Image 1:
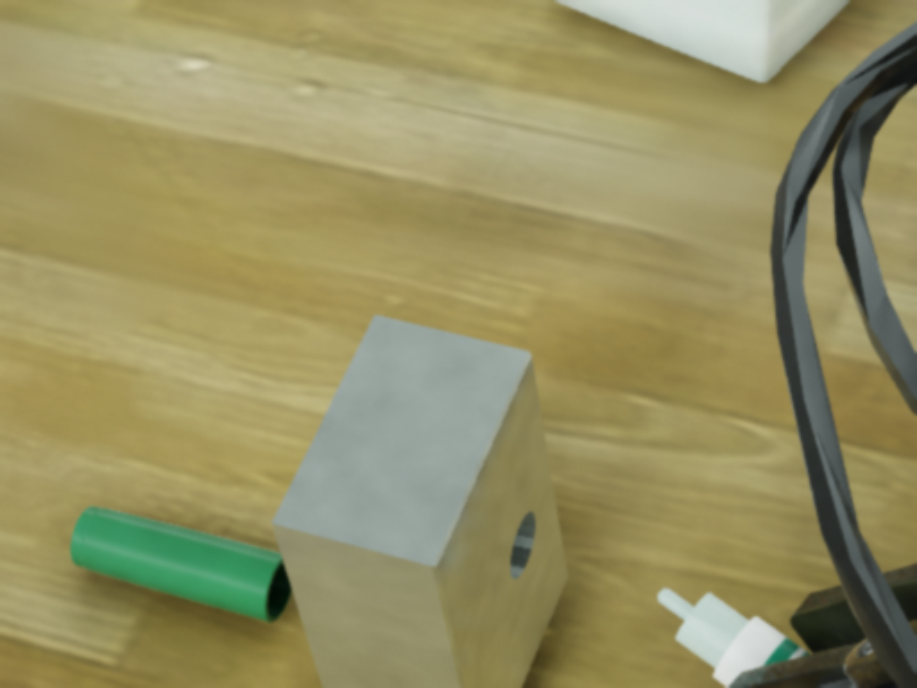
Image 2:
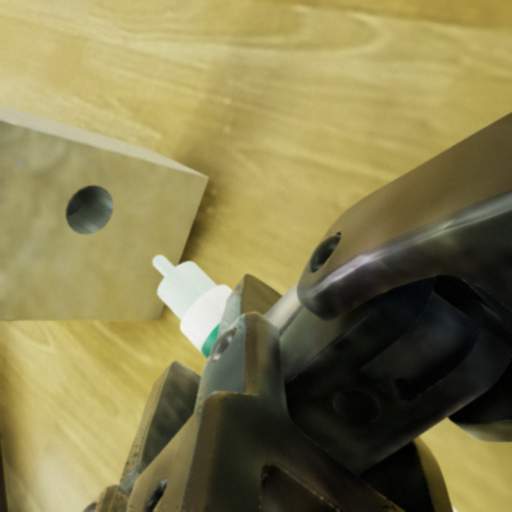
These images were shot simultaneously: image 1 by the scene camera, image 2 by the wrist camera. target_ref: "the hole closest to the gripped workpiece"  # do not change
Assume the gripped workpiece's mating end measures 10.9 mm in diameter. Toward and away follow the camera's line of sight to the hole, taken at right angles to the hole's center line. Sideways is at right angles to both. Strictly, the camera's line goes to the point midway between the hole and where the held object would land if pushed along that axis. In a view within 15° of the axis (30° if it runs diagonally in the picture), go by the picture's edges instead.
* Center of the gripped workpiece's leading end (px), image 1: (659, 592)
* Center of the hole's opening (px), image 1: (523, 545)
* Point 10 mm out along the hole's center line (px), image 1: (571, 558)
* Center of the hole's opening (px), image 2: (90, 210)
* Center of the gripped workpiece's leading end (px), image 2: (155, 257)
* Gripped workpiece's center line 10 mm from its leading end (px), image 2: (182, 285)
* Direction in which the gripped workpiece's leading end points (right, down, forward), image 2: [-0.68, -0.64, 0.35]
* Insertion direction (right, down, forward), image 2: [-0.68, -0.39, 0.62]
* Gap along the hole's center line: 28.1 mm
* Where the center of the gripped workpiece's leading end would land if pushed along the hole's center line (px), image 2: (94, 216)
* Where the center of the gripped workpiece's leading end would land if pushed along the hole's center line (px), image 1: (521, 555)
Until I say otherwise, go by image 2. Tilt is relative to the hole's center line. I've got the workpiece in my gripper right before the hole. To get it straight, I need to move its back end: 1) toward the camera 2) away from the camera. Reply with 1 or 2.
1
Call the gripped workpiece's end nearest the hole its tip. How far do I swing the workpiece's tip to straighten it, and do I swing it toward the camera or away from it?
18°, away from the camera
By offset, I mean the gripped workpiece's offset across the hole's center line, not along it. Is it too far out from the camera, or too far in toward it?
Too far out from the camera, 2.1 mm.
